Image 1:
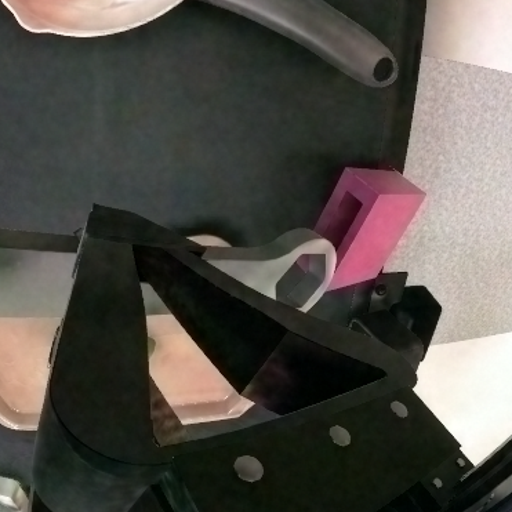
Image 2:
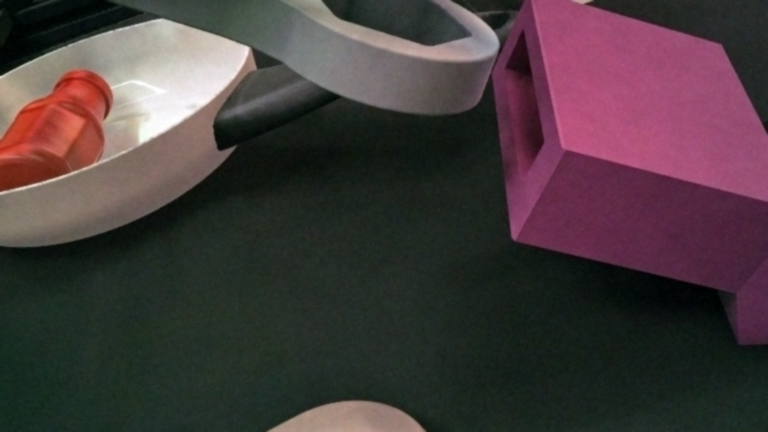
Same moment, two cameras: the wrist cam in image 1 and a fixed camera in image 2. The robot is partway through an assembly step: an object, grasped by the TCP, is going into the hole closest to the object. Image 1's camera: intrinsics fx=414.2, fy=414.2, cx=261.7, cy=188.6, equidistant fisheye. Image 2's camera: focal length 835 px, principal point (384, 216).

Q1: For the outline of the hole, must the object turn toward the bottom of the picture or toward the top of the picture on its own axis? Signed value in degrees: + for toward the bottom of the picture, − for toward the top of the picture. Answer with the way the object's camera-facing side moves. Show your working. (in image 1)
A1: Across its leading end, its midline runs from (316, 290) to (330, 259)
Matched to the hole, that would run from (314, 288) to (332, 261)
So it's rolled about 11° toward the top of the picture
Answer: 11
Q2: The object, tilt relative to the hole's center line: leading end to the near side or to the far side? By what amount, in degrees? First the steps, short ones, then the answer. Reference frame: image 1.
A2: Leading end at (323, 275)
50 mm back along its center line: (229, 277)
If it were straight, that would be at (224, 295)
The difference has a component of 6.6 px to the near side
At about 1.79 px/mm, that's 6.6 / 1.79 = 3.7 mm
Its back end leans asin(3.7 / 50) = 4° that way, so its leading end points to the far side
Answer: 4 degrees to the far side
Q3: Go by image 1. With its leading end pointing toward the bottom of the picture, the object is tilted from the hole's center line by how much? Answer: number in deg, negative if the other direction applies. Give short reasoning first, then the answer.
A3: Leading end at (323, 275)
50 mm back along its center line: (229, 277)
If it were straight, that would be at (224, 295)
The difference has a component of 16.9 px toward the top of the picture
At about 3.04 px/mm, that's 16.9 / 3.04 = 5.6 mm
Its back end leans asin(5.6 / 50) = 6° that way, so its leading end points toward the bottom of the picture
Answer: 6
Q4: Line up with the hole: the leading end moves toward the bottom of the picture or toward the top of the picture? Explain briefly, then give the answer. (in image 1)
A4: Leading end at (323, 275), hole at (335, 232)
Gap along the axis ≈ 11.7 mm
Pushed straight in, it lands at (340, 271)
Its miss has a component of 38.7 px toward the bottom of the picture
Scale that way ≈ 2.31 px/mm
Offset = 38.7 / 2.31 = 16.8 mm
Answer: up
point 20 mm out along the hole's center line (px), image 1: (304, 236)
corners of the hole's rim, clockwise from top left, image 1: (346, 190), (363, 203), (324, 272), (310, 258)
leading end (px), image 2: (490, 69)
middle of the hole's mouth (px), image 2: (522, 101)
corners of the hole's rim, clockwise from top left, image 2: (523, 27), (544, 141), (520, 185), (504, 68)
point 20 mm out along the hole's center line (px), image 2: (420, 74)
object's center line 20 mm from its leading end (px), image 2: (374, 33)
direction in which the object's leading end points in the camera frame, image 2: [0.96, 0.29, 0.05]
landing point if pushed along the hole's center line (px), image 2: (556, 87)
